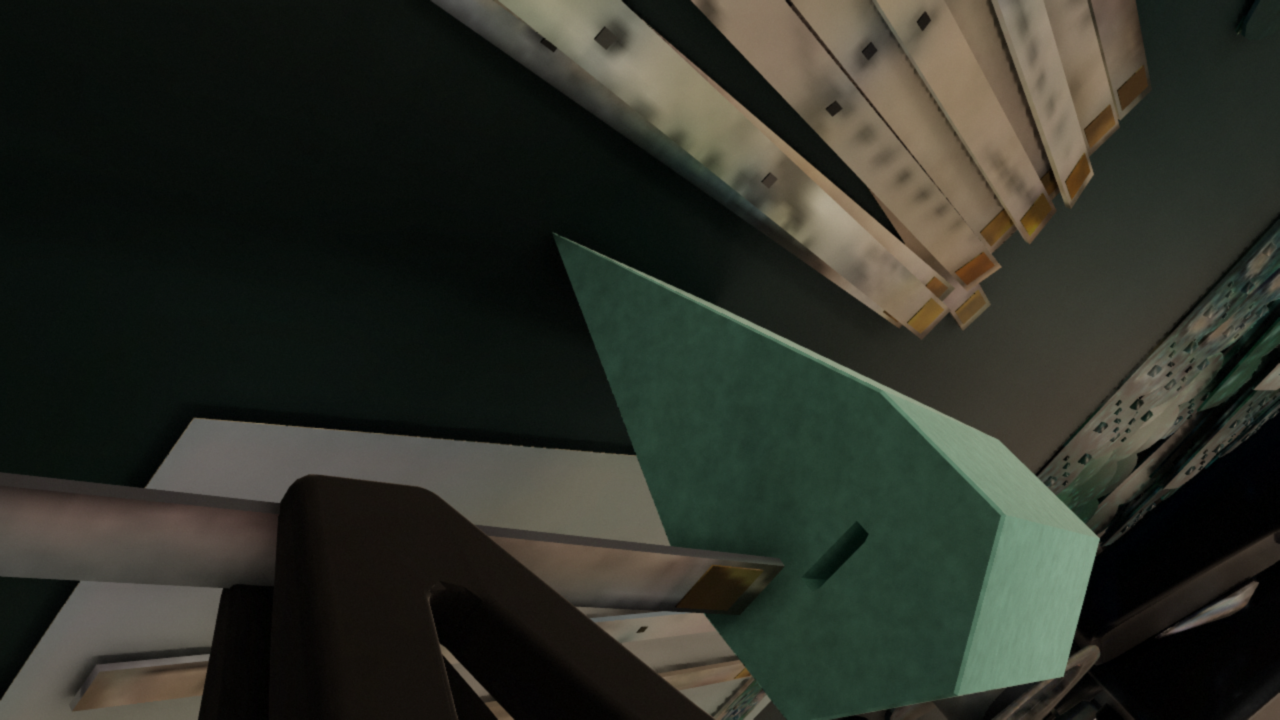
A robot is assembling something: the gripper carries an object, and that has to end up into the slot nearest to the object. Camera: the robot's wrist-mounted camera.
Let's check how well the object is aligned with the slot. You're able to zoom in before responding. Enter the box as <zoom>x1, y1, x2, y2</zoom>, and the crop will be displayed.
<zoom>590, 390, 920, 720</zoom>
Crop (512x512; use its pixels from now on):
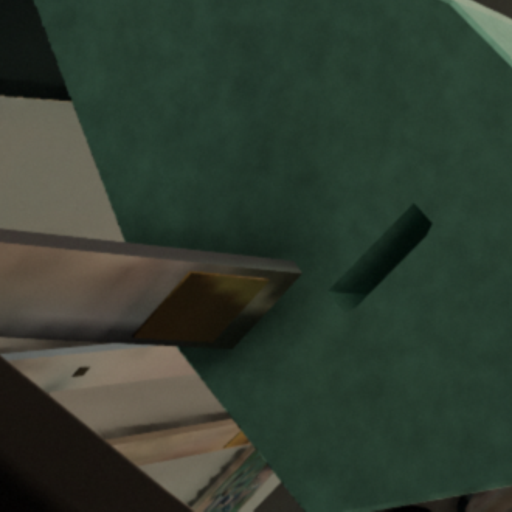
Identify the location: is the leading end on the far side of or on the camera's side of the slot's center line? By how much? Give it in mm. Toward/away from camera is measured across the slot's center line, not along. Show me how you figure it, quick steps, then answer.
Leading end at [262, 305], slot at [380, 259]
Gap along the axis ≈ 1.8 mm
Pushed straight in, it lands at [272, 305]
Its miss has a component of 105.5 px away from the camera
Scale that way ≈ 11.71 px/mm
Offset = 105.5 / 11.71 = 9.0 mm
So: far side, 9.0 mm
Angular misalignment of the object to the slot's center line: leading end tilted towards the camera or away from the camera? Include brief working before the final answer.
If it were straight, the object would be seen about 26° from end-on
It's seen about 37° from end-on
Its rear end leans 37 - 26 = 11° away from the camera, so its leading end points towards the camera
So: towards
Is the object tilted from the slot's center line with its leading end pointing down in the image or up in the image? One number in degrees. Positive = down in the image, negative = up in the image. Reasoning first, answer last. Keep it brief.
Leading end at [262, 305]
10 mm back along its center line: [182, 299]
If it were straight, that would be at [203, 302]
The difference has a component of 2.2 px up in the image
At about 13.57 px/mm, that's 2.2 / 13.57 = 0.2 mm
Its rear end leans asin(0.2 / 10) = 1° that way, so its leading end points down in the image
So: 1
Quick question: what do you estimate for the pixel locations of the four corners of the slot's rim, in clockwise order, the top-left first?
[413, 202], [435, 226], [347, 316], [327, 291]
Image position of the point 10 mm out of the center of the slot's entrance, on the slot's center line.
[327, 254]
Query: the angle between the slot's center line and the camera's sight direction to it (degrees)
23°
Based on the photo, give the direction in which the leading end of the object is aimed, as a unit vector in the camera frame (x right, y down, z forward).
[0.68, 0.18, 0.72]
